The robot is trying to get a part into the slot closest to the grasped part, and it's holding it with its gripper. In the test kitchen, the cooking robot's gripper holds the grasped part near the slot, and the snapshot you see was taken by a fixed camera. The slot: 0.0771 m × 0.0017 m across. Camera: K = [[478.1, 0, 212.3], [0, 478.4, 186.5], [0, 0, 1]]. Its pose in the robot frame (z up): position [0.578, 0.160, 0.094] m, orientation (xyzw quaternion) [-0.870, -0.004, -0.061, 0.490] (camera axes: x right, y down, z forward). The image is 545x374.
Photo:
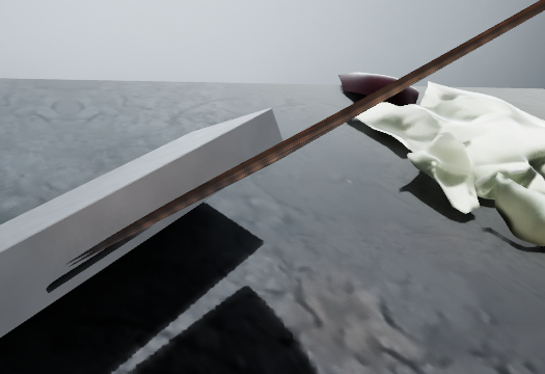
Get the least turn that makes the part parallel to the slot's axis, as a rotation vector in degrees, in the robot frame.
[8, 12, 3]
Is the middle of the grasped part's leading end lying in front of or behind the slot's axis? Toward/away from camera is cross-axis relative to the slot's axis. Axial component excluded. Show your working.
Leading end at (188, 204), slot at (167, 213)
Gap along the axis ≈ 6.4 mm
Pushed straight in, it lands at (172, 206)
Its miss has a component of 6.8 px away from the viewer
Scale that way ≈ 2.78 px/mm
Offset = 6.8 / 2.78 = 2.4 mm
So: behind
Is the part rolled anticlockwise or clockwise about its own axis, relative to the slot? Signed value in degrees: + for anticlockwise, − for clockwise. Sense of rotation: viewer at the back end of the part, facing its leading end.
-5
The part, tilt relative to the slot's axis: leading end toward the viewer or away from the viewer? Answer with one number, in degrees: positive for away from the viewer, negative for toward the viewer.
7
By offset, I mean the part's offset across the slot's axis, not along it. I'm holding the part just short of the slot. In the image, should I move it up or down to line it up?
down
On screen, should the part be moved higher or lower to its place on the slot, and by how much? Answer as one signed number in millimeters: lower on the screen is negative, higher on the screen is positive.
-1.4 mm
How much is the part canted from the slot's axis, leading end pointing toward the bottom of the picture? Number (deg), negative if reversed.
13
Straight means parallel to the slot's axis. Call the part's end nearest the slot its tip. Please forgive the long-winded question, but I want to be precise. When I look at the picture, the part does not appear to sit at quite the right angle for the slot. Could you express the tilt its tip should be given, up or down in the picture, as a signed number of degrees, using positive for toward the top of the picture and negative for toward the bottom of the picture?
+13°
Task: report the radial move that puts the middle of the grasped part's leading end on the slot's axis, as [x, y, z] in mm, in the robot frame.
[-1.5, -2.3, -0.6]
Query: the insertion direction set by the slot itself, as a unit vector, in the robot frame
[-0.64, 0.55, -0.54]
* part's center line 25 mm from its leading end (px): (249, 170)
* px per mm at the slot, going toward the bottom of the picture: 3.7
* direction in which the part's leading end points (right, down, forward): [-0.58, 0.33, 0.74]
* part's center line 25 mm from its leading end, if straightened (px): (264, 192)
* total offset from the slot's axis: 2.8 mm
